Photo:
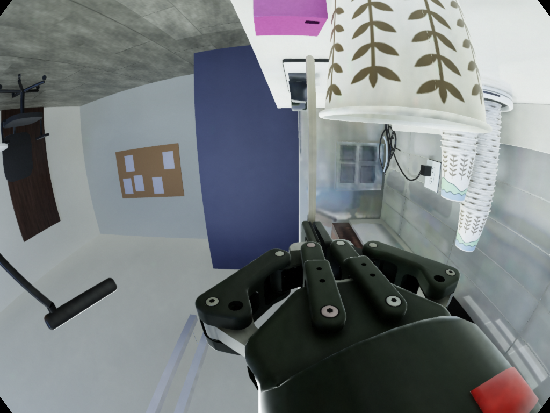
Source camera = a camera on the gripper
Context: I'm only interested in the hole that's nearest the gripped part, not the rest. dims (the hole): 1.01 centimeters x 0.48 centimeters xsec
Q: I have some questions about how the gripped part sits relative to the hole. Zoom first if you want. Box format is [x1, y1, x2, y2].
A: [270, 0, 390, 120]
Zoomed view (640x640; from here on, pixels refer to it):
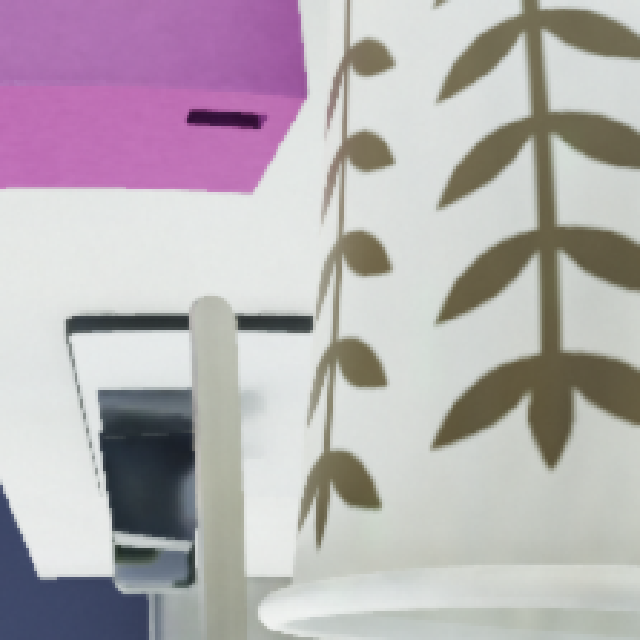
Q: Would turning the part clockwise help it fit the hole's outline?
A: No.
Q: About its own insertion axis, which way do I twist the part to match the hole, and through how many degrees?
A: Counterclockwise, through 26 degrees.
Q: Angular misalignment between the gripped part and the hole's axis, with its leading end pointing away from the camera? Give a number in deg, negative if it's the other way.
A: 0
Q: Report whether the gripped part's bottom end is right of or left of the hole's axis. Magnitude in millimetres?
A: 3.2 mm left
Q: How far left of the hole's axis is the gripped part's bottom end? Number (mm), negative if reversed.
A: +3.2
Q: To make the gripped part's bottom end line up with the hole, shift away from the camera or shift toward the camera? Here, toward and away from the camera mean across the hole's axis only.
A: toward
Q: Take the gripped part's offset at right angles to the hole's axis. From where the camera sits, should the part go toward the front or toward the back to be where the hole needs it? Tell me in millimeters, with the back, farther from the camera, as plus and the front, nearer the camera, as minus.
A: -2.0 mm
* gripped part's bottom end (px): [212, 295]
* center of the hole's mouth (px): [226, 119]
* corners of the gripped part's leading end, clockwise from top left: [190, 293], [197, 290], [232, 298], [226, 300]
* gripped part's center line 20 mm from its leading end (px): [218, 441]
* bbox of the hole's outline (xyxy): [184, 109, 269, 129]
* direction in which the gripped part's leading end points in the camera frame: [-0.03, -0.94, -0.33]
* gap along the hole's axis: 25.5 mm
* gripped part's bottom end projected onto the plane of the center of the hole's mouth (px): [201, 125]
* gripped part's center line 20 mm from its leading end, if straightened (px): [218, 441]
